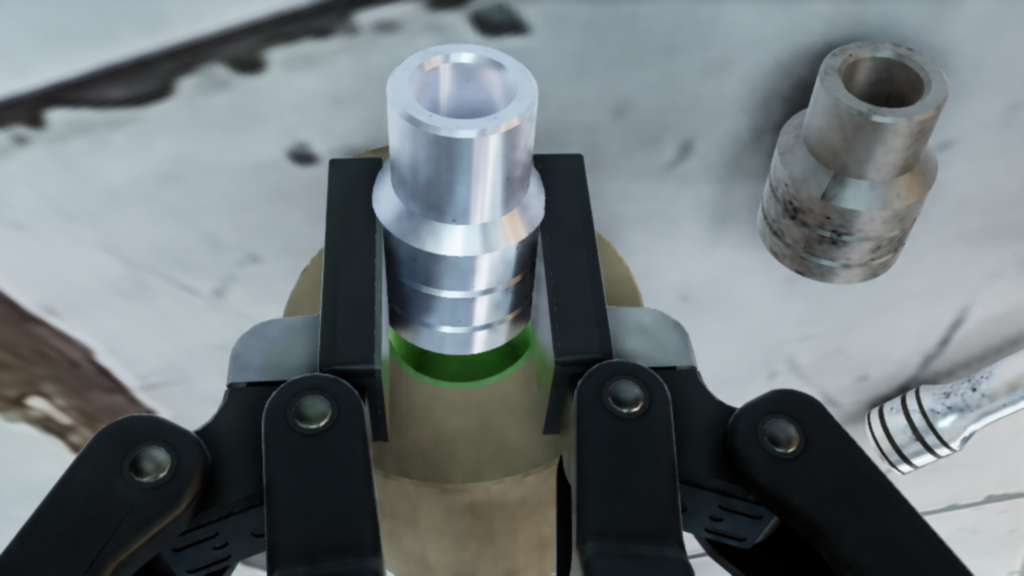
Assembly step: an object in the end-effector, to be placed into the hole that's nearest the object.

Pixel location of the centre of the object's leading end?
x=457, y=295
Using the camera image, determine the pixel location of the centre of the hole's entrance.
x=462, y=318
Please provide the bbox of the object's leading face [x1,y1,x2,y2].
[378, 238, 536, 358]
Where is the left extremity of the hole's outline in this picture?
x=387, y=326
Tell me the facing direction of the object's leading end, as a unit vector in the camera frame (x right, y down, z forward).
[-0.06, 0.66, 0.75]
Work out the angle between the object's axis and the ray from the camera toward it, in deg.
40.9°
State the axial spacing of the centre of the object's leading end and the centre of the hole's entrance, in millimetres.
12.6 mm
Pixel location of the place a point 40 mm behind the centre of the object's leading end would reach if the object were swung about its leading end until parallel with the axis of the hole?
x=437, y=110
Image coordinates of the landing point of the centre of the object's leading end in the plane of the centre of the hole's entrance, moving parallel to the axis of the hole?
x=462, y=338
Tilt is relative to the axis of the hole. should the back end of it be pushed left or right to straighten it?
left
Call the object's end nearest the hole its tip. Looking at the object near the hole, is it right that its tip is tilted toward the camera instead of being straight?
Yes
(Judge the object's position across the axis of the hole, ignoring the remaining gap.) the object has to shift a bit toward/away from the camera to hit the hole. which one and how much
away, 4.3 mm
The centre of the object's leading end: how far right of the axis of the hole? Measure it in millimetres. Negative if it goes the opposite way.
-0.4
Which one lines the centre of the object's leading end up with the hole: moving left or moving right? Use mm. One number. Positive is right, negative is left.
0.4
